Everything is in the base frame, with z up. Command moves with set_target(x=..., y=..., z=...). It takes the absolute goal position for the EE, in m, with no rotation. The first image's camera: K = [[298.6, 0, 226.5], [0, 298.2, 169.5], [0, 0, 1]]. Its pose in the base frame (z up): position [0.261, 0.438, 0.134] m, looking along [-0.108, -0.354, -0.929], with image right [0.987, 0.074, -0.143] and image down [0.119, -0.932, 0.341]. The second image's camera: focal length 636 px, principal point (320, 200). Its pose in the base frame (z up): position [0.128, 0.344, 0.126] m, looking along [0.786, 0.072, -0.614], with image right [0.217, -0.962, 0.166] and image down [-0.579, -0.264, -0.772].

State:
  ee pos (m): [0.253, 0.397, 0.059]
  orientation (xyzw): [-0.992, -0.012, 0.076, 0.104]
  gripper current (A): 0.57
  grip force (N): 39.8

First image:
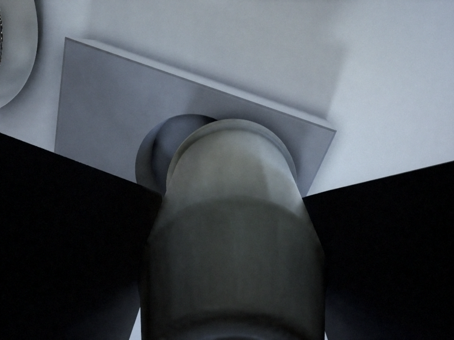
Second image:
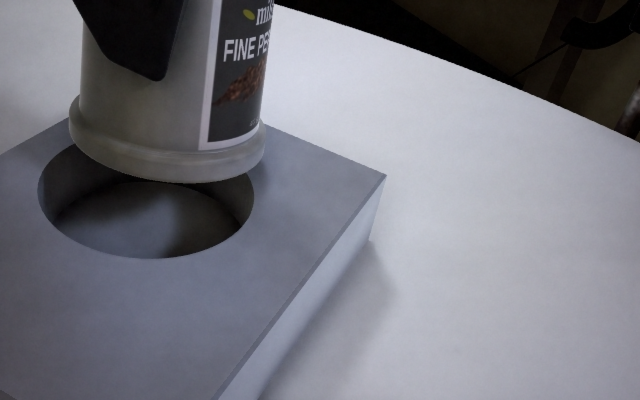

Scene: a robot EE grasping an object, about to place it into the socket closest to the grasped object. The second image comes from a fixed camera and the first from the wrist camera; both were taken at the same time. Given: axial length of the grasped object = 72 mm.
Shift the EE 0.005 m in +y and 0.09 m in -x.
set_target(x=0.163, y=0.402, z=0.059)
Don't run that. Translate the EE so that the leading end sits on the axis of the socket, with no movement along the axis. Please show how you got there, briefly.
Now at [0.253, 0.397, 0.059]
Move by [-0.015, -0.002, 0.000]
x: 0.253 - 0.015 = 0.238
y: 0.397 - 0.002 = 0.395
z: 0.059 + 0.000 = 0.059
Final answer: set_target(x=0.238, y=0.395, z=0.059)
